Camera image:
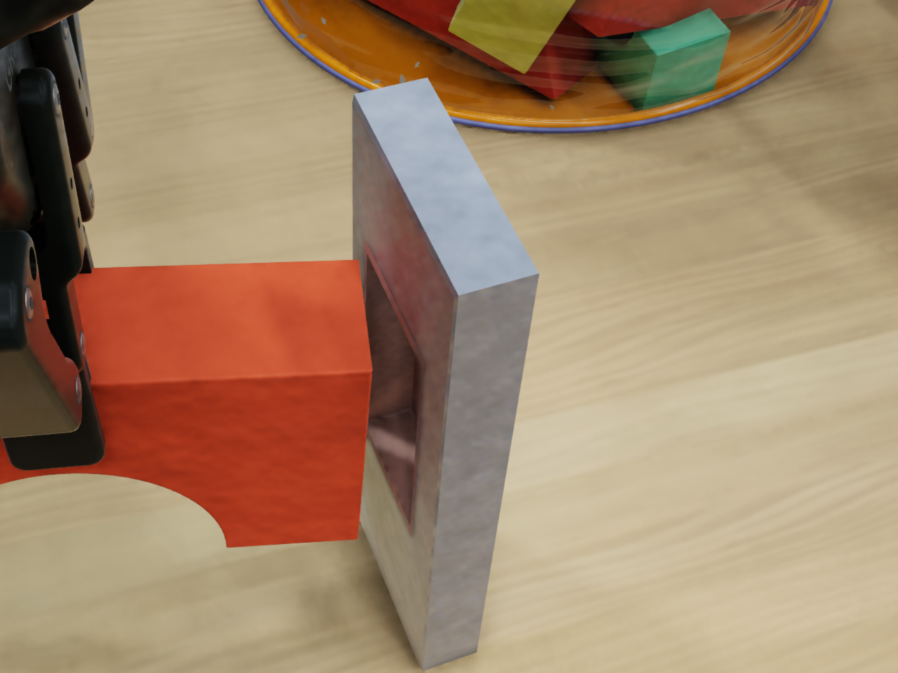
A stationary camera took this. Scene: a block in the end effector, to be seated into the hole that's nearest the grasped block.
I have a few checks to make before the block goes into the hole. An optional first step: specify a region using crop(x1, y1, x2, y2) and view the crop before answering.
crop(0, 130, 490, 620)
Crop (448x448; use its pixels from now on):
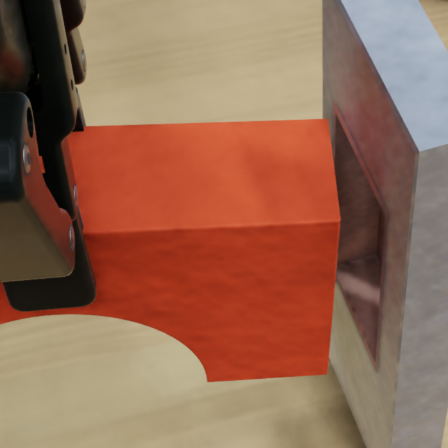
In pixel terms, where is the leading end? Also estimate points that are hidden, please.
(327, 252)
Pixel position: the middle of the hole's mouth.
(356, 244)
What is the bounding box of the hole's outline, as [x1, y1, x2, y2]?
[333, 112, 384, 363]
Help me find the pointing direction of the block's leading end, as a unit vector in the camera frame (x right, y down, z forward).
[0.99, -0.04, 0.16]
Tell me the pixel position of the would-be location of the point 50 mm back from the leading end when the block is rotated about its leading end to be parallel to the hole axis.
(156, 302)
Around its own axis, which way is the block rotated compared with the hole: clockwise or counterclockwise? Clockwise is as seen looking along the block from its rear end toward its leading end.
counterclockwise
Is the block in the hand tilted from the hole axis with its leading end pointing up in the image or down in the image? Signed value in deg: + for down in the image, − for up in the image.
13
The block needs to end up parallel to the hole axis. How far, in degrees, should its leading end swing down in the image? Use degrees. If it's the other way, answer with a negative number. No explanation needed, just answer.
-13
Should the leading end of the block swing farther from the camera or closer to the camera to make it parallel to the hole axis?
farther
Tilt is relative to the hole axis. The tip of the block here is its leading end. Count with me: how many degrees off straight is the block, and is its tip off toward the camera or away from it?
6 degrees, toward the camera.
